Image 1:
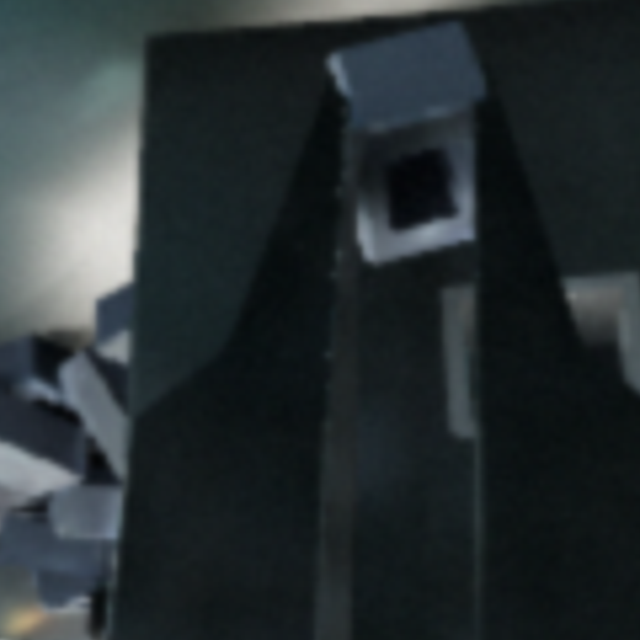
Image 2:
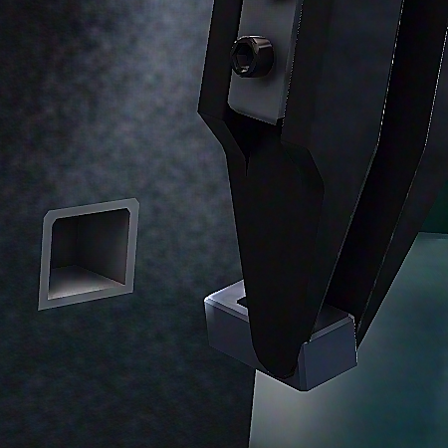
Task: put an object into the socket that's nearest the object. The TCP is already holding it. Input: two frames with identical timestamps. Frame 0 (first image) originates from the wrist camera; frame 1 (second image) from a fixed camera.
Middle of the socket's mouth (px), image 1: (547, 354)
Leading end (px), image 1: (416, 214)
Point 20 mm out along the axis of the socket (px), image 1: (544, 248)
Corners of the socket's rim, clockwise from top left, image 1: (460, 299), (622, 287), (638, 411), (468, 423)
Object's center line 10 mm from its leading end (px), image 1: (413, 147)
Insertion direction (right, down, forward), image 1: [0.10, 0.55, 0.83]
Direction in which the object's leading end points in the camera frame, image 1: [0.04, 0.57, 0.82]
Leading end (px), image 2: (231, 307)
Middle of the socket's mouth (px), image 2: (89, 253)
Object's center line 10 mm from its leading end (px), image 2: (280, 330)
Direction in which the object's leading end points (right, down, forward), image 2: [-0.52, -0.24, 0.82]
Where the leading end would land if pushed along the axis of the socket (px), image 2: (139, 270)
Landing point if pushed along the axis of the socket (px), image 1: (432, 320)
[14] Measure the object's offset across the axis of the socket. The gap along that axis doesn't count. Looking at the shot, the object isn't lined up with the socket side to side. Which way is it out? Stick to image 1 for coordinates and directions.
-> Left
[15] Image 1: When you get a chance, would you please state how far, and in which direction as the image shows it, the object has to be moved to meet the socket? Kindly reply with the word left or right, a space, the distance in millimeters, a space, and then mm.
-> right 10 mm
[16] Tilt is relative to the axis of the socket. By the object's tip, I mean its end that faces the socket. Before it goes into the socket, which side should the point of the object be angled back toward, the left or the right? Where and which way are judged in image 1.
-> It should be angled back toward the right.
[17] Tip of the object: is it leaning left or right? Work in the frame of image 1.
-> Left.
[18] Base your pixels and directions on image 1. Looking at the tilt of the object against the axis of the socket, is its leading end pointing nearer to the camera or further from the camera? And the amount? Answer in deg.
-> Nearer, 1.3°
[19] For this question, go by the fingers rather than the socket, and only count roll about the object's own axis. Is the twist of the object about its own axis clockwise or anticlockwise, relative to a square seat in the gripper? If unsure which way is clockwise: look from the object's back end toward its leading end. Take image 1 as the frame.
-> Anticlockwise
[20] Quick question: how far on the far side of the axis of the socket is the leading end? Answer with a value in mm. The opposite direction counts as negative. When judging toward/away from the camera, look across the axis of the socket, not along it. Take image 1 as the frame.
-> 4
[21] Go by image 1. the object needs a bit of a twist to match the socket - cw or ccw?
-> cw
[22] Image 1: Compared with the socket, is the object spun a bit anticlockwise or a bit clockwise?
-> anticlockwise
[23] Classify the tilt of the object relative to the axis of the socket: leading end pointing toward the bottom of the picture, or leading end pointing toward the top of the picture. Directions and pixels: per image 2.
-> Up
